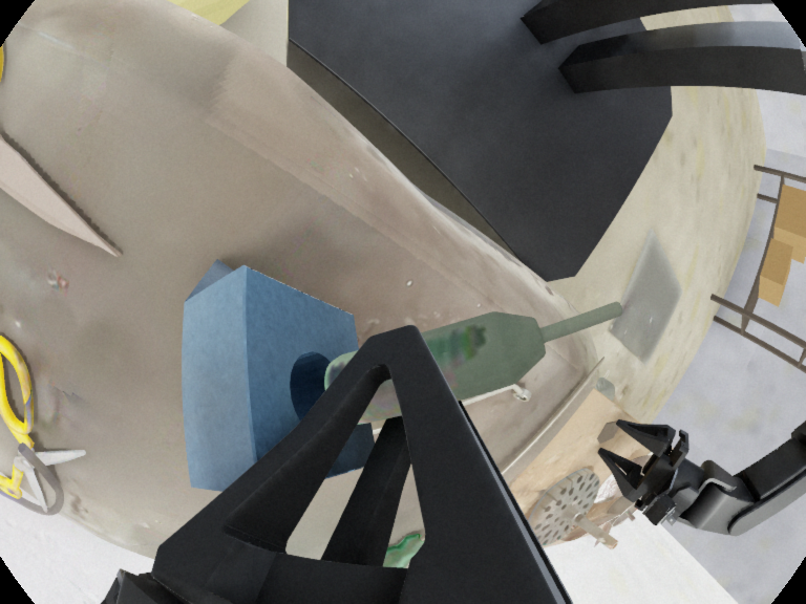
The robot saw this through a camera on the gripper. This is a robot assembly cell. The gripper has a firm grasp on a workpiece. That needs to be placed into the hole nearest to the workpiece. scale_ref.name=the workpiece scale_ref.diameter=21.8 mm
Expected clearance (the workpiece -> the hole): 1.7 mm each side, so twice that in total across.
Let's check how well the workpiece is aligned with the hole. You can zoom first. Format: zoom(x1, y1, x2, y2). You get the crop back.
zoom(200, 140, 660, 600)
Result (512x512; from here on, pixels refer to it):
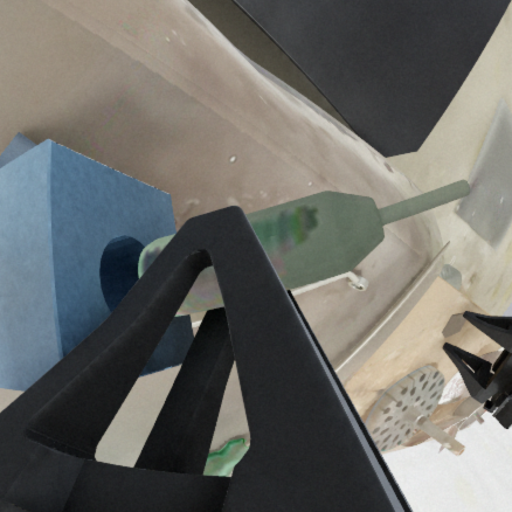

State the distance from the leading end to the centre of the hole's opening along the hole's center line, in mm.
2

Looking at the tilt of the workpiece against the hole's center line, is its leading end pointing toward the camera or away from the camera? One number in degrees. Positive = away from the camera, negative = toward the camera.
-2

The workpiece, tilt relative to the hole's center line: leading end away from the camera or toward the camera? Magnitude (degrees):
2° toward

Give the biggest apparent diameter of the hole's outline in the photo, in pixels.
99

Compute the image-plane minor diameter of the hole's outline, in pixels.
59

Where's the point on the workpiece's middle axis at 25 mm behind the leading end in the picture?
[242, 258]

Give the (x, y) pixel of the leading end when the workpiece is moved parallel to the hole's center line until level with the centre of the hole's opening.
[154, 280]

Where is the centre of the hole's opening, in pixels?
[133, 282]

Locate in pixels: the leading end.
[158, 279]

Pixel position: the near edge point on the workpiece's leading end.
[138, 284]

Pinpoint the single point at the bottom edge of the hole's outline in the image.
[146, 330]

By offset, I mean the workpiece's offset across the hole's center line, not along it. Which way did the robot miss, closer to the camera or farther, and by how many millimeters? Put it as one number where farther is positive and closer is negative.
+9 mm

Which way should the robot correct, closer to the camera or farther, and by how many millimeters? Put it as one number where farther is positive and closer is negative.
-9 mm

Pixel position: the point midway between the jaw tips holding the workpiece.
[233, 243]

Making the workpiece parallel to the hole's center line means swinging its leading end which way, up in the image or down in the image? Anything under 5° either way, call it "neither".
neither

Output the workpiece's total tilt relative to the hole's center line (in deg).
2
